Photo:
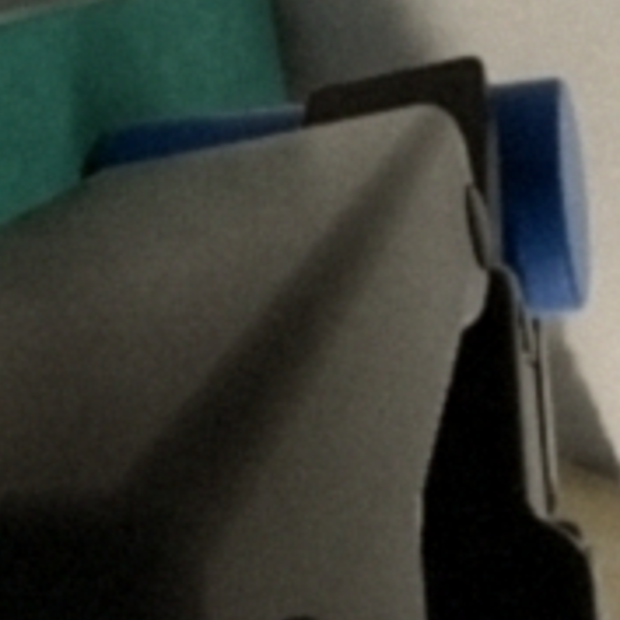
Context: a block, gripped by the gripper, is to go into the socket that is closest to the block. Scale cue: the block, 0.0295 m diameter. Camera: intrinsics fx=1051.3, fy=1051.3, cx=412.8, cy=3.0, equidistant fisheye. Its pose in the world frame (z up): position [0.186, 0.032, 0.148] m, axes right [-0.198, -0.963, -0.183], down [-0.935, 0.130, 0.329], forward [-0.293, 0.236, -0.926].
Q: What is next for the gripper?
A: Move the block 2 mm away from the camera. Then slide it straight in.

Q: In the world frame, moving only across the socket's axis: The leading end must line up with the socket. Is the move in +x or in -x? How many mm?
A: -x, 1 mm

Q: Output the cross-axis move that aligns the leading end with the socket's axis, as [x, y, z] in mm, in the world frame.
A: [-1.1, 0.0, -1.8]

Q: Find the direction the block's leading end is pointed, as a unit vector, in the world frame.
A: [0.00, 1.00, 0.00]

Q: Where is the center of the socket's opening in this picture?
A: (134, 228)

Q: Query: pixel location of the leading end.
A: (143, 226)

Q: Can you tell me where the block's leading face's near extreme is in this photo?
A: (86, 229)

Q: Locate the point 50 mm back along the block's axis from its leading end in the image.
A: (496, 201)

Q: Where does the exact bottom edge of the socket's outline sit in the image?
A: (142, 334)

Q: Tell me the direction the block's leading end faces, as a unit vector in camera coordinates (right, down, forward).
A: [-0.96, 0.13, 0.24]

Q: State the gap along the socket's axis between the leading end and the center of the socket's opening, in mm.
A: 3 mm

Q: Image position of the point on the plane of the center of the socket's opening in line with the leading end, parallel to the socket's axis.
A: (126, 227)
